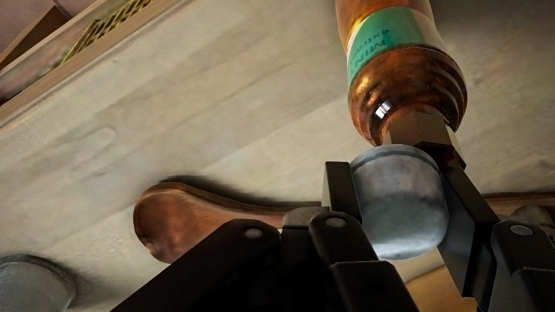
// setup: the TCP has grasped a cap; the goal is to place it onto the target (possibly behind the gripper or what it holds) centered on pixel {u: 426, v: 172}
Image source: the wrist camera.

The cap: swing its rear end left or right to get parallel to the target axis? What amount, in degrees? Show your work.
Leading end at (390, 182)
20 mm back along its center line: (399, 229)
If it were straight, that would be at (398, 228)
The difference has a component of 0.1 px right
At about 3.68 px/mm, that's 0.1 / 3.68 = 0.0 mm
Its rear end leans asin(0.0 / 20) = 0° that way
Answer: 0°
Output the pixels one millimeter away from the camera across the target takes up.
2.5
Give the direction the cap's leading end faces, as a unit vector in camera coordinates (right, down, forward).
[0.04, -0.62, 0.78]
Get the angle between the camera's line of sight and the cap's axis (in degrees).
42°
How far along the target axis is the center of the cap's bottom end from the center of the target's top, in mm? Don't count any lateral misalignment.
5.0 mm
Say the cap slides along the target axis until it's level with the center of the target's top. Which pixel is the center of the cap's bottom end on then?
(388, 171)
